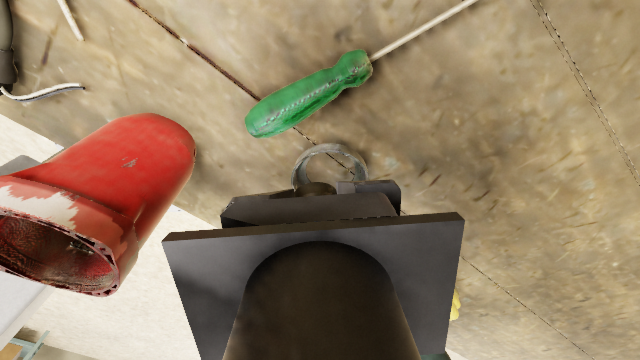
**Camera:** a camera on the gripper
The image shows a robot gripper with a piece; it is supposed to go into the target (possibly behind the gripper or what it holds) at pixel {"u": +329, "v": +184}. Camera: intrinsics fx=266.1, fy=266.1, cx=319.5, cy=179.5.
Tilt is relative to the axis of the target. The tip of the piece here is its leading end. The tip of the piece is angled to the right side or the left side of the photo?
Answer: It is angled to the left side.
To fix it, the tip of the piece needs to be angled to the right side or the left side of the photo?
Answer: It needs to be angled to the right side.
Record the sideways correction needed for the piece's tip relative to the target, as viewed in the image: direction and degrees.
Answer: Right, 7°
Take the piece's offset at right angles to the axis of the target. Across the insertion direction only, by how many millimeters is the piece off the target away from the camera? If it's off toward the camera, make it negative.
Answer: -4.1 mm
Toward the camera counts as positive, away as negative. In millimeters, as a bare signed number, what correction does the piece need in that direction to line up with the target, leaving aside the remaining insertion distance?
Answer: -4.1
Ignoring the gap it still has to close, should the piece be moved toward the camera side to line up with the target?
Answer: No
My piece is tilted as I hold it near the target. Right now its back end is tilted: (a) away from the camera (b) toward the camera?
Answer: a
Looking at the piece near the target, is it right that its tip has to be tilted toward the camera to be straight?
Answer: No
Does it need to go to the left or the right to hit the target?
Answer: right
